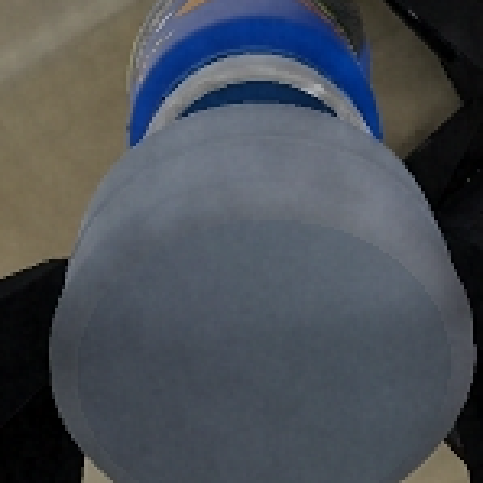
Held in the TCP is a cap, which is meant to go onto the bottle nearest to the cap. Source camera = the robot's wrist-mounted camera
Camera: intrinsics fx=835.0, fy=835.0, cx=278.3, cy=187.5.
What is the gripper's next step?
Tilt the cap's back end 12° nearer to the camera, pivoting on its leading end. Move the cap 3.2 mm nearer to the camera. Then push it straight on.
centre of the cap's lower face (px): [258, 267]
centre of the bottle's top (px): [258, 187]
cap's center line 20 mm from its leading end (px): [265, 382]
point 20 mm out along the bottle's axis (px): [262, 229]

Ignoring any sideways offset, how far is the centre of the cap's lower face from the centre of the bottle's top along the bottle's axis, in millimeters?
Unclear when looking along the axis: about 18 to 31 mm. A side view would settle it.
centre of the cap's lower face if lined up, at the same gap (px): [263, 240]
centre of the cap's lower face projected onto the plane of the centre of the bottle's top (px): [255, 209]
